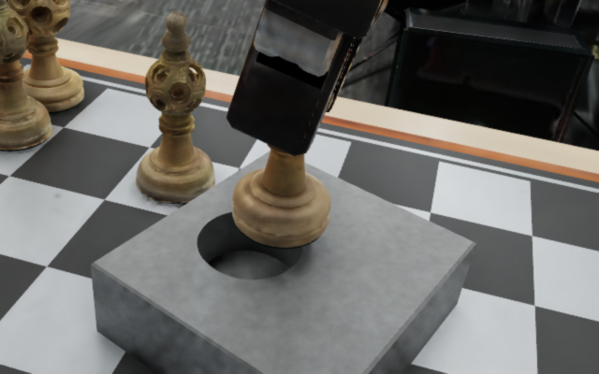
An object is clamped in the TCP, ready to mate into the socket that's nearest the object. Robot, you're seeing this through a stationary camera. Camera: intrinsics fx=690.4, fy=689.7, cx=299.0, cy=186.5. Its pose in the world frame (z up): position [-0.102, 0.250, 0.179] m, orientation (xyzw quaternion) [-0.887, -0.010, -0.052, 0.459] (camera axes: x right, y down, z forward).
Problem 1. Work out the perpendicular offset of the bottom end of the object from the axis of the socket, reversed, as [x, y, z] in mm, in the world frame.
[-8.2, -2.1, 0.0]

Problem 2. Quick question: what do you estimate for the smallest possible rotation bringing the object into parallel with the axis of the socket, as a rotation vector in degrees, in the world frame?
[1, -1, 0]

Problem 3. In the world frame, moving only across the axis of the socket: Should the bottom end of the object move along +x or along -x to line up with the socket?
-x

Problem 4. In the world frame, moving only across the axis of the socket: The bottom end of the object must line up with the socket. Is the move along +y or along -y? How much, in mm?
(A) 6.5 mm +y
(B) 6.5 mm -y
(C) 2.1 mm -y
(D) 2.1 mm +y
C

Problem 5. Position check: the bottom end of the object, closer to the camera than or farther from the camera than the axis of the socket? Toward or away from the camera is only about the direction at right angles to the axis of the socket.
Farther

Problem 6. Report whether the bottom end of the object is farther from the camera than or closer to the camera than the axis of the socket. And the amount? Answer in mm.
Farther, 2.4 mm
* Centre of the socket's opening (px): (249, 242)
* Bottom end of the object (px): (279, 218)
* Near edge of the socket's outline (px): (245, 279)
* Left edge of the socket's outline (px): (196, 238)
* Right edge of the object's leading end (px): (328, 223)
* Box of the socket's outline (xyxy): [197, 210, 302, 279]
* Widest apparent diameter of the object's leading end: 96 px
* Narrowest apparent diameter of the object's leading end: 58 px
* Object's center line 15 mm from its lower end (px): (284, 175)
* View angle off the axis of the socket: 50 degrees

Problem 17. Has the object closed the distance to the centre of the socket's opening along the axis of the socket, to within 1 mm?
No
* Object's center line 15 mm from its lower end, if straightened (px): (284, 176)
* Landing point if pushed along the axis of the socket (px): (277, 240)
